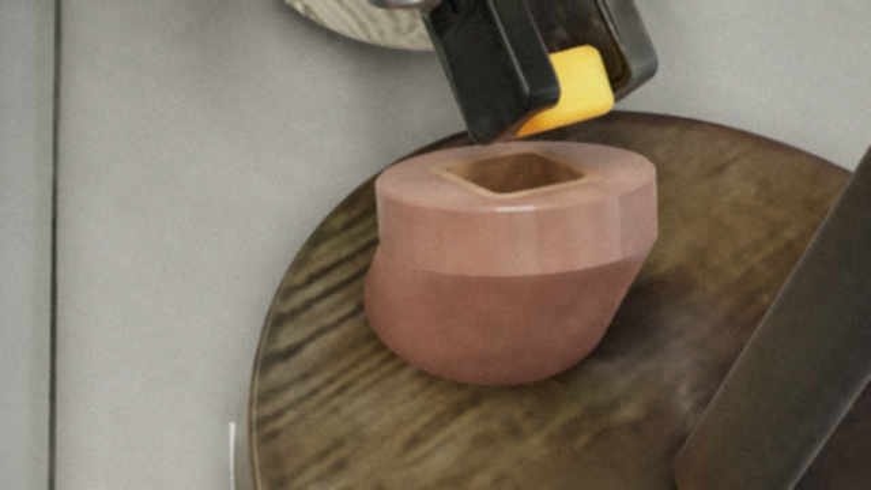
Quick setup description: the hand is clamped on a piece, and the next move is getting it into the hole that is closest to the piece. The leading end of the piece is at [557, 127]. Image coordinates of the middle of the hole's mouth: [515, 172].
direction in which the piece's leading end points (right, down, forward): [0.26, 0.96, 0.07]
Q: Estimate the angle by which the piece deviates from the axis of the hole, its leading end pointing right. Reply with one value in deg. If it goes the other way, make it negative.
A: +13
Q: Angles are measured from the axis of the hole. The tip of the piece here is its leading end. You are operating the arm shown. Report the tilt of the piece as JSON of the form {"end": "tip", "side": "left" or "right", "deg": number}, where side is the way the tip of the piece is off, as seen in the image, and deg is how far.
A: {"end": "tip", "side": "right", "deg": 13}
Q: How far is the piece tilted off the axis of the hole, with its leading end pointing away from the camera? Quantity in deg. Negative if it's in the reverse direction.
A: -11
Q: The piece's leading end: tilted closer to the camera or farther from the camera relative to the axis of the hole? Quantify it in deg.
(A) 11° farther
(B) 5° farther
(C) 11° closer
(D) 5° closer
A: C
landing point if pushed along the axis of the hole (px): [559, 174]
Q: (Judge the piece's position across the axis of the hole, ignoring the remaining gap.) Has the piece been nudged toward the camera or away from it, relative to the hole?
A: Toward it
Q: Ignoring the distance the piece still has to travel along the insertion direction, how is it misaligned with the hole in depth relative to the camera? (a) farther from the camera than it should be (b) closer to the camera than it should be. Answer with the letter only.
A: b
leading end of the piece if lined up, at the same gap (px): [513, 126]
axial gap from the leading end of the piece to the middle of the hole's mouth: 8.0 mm
